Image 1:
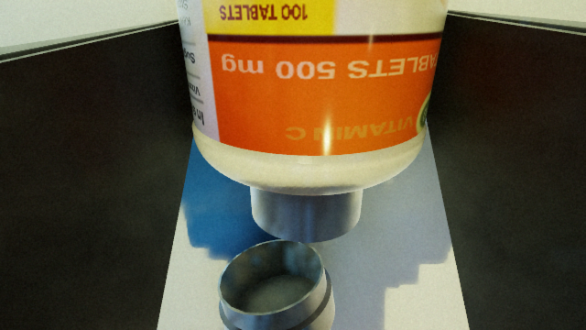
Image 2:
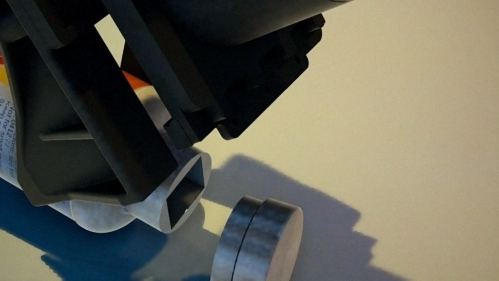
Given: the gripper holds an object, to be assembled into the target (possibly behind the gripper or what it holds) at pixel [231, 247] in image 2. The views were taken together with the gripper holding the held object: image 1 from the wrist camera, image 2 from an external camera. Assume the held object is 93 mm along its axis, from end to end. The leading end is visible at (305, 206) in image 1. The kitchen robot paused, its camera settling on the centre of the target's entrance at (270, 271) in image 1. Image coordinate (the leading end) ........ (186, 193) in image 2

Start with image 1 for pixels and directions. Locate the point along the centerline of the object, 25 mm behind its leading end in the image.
(307, 127)

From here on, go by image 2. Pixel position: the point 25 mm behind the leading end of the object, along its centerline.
(128, 161)

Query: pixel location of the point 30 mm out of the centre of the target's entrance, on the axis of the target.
(151, 221)

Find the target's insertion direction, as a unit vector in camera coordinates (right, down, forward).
[0.92, 0.28, -0.26]

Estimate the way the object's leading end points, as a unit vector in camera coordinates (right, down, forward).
[0.84, 0.44, -0.33]

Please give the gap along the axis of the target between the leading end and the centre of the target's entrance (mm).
24.2

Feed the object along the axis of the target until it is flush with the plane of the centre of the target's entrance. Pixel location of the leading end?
(249, 213)

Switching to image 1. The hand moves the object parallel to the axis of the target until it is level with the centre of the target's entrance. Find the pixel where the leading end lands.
(317, 271)

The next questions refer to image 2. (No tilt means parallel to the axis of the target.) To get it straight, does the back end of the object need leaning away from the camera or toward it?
Toward the camera

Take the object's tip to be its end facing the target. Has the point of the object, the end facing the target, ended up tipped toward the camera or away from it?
Toward the camera

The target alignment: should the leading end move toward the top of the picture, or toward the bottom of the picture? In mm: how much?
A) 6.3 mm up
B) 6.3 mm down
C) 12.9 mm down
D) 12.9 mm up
C

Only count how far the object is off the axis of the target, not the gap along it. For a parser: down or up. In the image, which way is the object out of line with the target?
up

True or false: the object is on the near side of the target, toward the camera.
False

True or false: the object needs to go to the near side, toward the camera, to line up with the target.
True

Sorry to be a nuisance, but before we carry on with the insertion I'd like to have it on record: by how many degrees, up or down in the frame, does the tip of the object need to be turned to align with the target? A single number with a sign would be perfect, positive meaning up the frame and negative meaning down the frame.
+11°

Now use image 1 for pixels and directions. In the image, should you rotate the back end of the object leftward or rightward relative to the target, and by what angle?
Leftward, 9°

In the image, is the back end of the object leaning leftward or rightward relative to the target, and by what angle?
Rightward, 9°
